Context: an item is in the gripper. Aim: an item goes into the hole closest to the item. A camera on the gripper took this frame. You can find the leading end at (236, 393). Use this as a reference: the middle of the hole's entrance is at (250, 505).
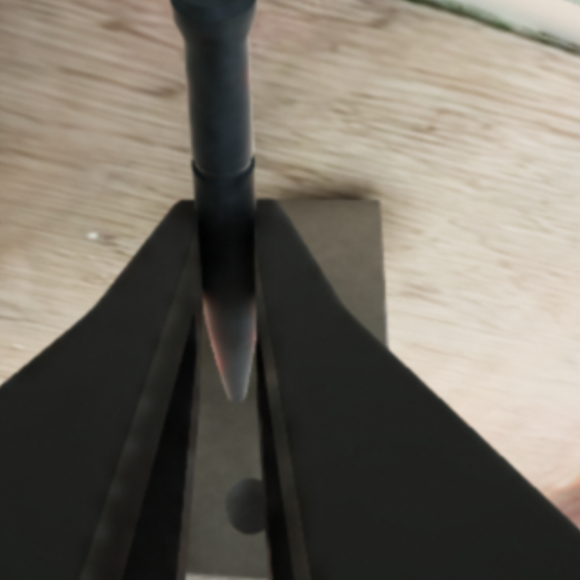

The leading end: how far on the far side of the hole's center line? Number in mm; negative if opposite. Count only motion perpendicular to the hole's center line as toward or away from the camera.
4
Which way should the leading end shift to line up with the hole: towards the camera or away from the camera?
towards
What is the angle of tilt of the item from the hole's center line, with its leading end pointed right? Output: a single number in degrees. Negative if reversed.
-4
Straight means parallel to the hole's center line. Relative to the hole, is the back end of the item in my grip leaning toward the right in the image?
Yes
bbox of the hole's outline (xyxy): [225, 478, 276, 534]
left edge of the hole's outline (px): (225, 511)
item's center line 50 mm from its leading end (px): (224, 174)
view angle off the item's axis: 29 degrees
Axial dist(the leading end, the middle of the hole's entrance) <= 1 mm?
no
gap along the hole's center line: 29 mm
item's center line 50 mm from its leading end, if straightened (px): (197, 177)
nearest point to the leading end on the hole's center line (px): (234, 418)
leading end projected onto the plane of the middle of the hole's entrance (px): (252, 481)
